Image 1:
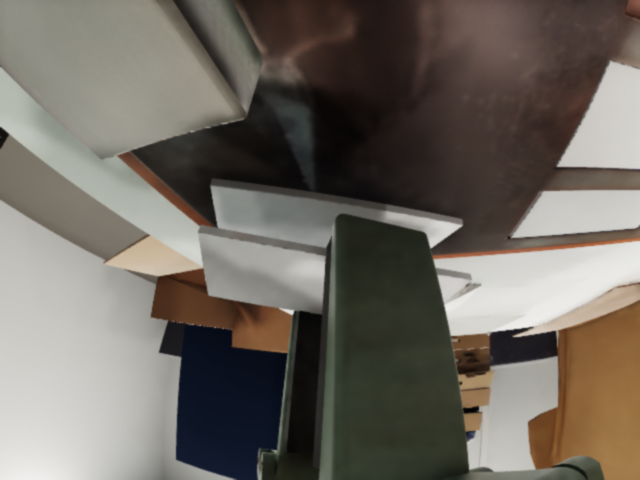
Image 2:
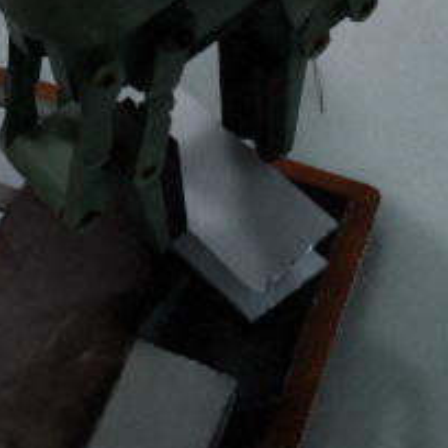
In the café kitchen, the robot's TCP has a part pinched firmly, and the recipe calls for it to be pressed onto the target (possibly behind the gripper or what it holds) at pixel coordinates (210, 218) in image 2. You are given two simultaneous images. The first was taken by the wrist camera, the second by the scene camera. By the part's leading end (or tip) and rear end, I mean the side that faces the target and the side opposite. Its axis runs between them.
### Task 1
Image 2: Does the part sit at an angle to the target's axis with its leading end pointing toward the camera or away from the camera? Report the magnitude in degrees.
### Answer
away, 12°

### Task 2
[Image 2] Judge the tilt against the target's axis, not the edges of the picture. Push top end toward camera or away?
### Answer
away

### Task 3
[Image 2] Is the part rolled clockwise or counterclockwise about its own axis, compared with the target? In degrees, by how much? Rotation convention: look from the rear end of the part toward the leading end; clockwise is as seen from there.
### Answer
clockwise, 1°

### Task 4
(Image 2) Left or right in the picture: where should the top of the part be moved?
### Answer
Right
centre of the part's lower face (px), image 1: [332, 285]
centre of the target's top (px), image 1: [334, 232]
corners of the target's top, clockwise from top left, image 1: [208, 184], [464, 225], [411, 262], [219, 239]
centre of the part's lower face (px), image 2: [214, 184]
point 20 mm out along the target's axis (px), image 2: [215, 178]
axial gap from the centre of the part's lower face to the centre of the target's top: 17 mm
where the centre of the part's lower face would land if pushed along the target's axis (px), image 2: [210, 220]
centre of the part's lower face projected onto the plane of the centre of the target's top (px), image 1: [333, 231]

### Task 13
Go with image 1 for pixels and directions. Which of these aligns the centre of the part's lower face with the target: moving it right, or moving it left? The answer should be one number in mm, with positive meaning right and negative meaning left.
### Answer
0
